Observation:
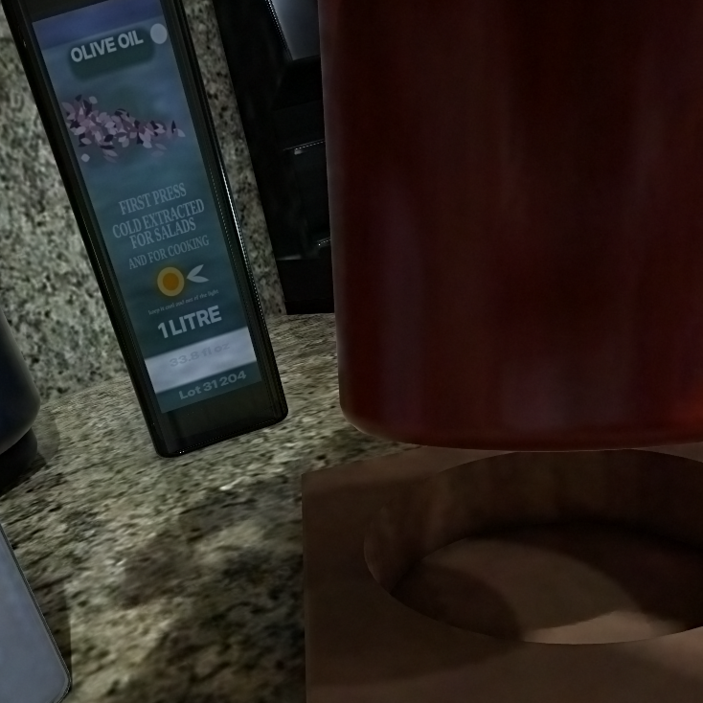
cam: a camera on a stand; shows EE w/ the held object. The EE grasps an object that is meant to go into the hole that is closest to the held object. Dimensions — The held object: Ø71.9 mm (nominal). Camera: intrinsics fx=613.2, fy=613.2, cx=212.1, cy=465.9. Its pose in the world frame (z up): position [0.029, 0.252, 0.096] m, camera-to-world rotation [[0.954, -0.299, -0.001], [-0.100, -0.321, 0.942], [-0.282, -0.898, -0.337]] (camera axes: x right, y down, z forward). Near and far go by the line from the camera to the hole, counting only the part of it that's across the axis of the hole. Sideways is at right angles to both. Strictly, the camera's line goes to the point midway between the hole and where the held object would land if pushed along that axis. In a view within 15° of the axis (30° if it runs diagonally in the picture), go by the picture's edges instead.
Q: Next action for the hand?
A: Tilt the object's rear end 6 deg left and 12 deg closer to the camera, pivoting on its bottom. Shift the object 0.7 mm left and 1.4 mm farther from the camera. Then push it straight in.

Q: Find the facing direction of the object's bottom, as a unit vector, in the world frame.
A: [-0.20, -0.12, -0.97]

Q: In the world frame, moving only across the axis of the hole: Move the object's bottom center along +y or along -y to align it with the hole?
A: +y

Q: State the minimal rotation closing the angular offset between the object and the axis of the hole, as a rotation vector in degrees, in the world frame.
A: [7, -11, 0]

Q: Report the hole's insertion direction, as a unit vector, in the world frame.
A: [0.00, 0.00, -1.00]
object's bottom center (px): (540, 416)
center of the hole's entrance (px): (547, 522)
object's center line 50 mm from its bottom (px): (544, 120)
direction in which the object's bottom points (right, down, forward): [0.10, 0.97, 0.21]
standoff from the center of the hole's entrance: 23.4 mm
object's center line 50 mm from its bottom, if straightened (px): (507, 121)
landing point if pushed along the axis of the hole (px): (552, 526)
